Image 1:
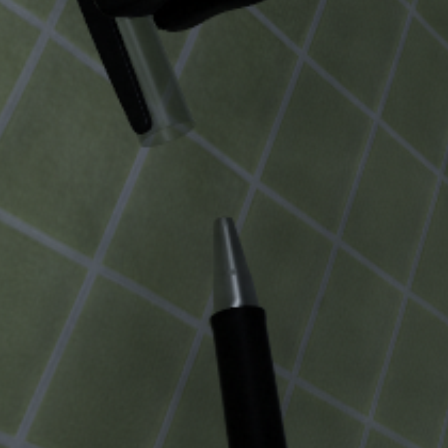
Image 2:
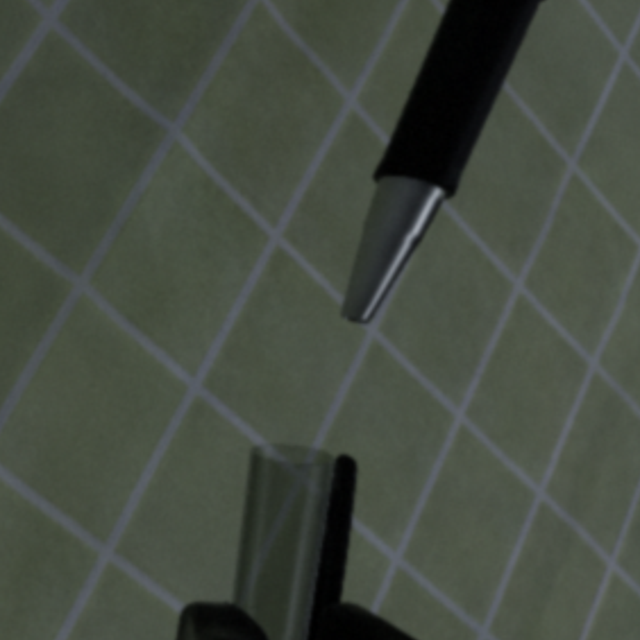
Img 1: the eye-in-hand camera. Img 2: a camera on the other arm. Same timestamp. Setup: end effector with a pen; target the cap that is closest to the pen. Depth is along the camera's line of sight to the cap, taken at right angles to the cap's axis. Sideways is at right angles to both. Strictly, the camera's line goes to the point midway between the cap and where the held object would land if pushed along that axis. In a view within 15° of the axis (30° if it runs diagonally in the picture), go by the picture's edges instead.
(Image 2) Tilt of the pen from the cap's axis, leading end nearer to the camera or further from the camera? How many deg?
12 deg nearer
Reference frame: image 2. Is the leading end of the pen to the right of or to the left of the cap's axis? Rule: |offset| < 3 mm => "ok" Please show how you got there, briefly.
Leading end at (353,320), cap at (292,453)
Gap along the axis ≈ 17.2 mm
Pushed straight in, it lands at (330,464)
Its miss has a component of 40.0 px to the right
Scale that way ≈ 8.99 px/mm
Offset = 40.0 / 8.99 = 4.4 mm
=> Right
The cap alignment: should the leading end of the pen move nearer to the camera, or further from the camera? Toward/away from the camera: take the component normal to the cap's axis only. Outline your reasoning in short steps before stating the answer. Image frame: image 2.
Image 2: leading end at (353,320), cap at (292,453)
Image 1: leading end at (223,220), cap at (168,134)
Let g be the gap along the axis, d the offset away from image 2's camera, and s the offset to the right in image 2
s ≈ 4.5 mm
In image 2 it looks 15.9 mm out along the axis: 0.97 g + 0.24 d = 15.9
In image 1 it looks 3.0 mm across the axis (right is positive): -1.0 d - 0.06 s = 3.0
Solving: g = 17.2 mm, d = -3.3 mm
=> Further
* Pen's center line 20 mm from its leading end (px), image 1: (241,344)
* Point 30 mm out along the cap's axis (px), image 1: (236,305)
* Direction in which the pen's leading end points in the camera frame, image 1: [-0.15, -0.91, 0.39]
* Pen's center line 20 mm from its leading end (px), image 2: (430,145)
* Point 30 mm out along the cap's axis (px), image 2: (327,203)
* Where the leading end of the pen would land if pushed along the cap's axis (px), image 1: (183,121)
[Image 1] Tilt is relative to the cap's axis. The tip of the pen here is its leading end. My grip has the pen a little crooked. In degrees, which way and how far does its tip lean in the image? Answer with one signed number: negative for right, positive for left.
-12°
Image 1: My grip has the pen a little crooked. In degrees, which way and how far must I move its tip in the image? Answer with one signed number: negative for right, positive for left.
12°
